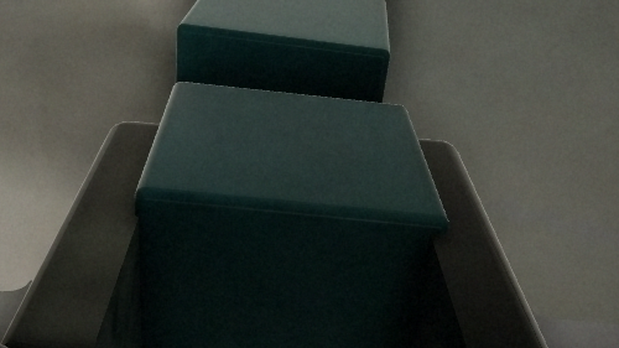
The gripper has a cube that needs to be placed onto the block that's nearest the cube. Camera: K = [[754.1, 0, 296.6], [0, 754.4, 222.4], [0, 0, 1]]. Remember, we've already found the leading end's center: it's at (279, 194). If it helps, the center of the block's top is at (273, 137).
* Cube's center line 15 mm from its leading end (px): (279, 266)
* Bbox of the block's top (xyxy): [170, 23, 393, 236]
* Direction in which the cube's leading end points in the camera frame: [-0.02, -0.51, 0.86]
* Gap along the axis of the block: 9.8 mm
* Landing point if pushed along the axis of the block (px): (287, 158)
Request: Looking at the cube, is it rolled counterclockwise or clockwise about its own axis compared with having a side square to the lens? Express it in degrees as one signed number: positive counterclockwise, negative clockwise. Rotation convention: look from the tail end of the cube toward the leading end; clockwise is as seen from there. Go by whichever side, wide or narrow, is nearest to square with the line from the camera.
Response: -6
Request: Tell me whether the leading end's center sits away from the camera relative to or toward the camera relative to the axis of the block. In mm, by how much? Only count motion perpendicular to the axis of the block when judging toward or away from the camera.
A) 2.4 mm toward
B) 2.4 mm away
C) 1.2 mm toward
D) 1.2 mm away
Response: B
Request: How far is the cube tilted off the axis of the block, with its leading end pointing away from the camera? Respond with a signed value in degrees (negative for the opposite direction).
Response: 1
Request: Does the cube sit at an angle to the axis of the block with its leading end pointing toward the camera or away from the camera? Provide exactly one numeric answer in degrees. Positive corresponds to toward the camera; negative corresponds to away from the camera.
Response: -1
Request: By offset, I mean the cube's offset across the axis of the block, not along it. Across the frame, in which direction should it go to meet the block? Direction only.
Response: left
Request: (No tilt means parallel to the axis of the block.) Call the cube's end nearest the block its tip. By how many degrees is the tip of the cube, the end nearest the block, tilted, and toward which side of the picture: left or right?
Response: 5° to the left
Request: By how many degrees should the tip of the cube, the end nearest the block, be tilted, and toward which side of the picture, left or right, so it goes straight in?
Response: 5° to the right
